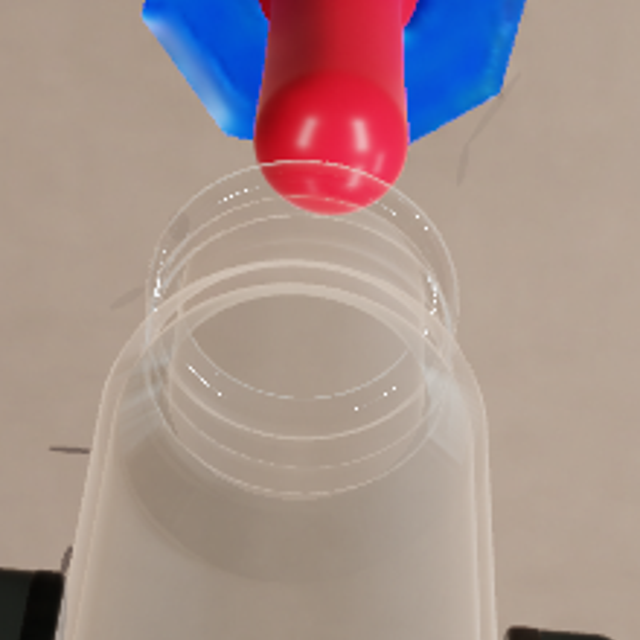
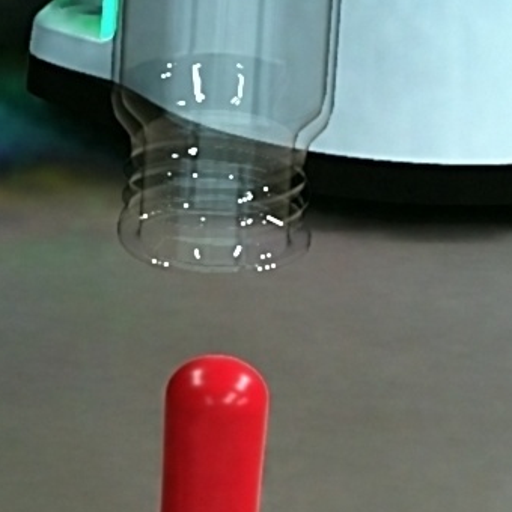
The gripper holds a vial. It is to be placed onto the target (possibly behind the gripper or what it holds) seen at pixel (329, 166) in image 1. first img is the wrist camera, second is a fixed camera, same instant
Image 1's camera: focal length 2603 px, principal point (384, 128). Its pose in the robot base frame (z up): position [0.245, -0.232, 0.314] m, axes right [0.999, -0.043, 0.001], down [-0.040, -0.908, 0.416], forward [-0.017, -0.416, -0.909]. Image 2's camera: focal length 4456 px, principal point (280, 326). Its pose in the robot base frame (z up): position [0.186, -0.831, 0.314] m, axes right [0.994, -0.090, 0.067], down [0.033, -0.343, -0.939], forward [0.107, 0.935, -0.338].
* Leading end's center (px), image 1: (302, 290)
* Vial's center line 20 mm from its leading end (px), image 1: (292, 444)
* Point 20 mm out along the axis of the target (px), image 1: (324, 284)
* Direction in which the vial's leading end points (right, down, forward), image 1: [0.01, -0.47, 0.88]
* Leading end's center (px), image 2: (213, 244)
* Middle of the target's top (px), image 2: (218, 360)
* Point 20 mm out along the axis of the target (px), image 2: (229, 205)
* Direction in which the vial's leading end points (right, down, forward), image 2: [-0.06, 0.92, 0.39]
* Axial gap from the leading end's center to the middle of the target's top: 15.9 mm
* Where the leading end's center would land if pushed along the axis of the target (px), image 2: (205, 367)
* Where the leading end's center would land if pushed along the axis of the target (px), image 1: (308, 197)

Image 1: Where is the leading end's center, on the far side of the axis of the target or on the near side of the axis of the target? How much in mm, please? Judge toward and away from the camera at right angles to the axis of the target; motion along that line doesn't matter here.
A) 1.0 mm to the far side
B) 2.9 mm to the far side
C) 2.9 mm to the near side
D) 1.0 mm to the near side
B

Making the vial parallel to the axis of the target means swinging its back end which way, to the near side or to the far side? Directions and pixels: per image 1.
Near side

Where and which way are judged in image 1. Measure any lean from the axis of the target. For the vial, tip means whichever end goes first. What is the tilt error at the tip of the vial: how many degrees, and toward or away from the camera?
3° toward the camera

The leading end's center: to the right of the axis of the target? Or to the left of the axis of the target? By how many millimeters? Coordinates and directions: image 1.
1.6 mm left

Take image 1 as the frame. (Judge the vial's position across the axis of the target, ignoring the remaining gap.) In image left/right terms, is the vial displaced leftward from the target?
Yes

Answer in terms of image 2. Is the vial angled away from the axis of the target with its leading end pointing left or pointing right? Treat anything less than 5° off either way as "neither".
neither
